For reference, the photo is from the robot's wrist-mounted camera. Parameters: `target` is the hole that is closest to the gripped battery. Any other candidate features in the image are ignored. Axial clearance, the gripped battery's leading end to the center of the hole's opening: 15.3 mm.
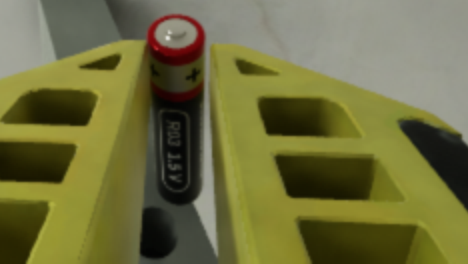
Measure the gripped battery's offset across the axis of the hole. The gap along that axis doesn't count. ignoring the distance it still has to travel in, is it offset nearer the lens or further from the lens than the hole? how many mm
further from the lens, 2.6 mm
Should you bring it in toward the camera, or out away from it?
In toward the camera
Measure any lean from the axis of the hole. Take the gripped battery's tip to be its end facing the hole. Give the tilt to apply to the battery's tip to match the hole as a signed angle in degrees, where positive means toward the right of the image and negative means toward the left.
-5.2°
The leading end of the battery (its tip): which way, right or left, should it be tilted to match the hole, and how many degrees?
Left, 5.2°
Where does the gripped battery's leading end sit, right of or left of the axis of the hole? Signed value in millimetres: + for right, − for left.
4.4
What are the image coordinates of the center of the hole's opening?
(153, 232)
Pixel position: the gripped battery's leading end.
(179, 183)
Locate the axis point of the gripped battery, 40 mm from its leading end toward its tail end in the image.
(176, 47)
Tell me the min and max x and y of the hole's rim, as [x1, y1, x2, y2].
[129, 206, 178, 259]
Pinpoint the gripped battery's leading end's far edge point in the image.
(181, 161)
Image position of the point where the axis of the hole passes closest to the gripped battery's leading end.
(157, 191)
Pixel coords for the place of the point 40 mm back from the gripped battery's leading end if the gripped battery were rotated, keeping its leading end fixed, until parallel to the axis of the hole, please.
(196, 47)
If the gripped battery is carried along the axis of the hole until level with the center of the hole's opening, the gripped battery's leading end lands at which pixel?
(174, 223)
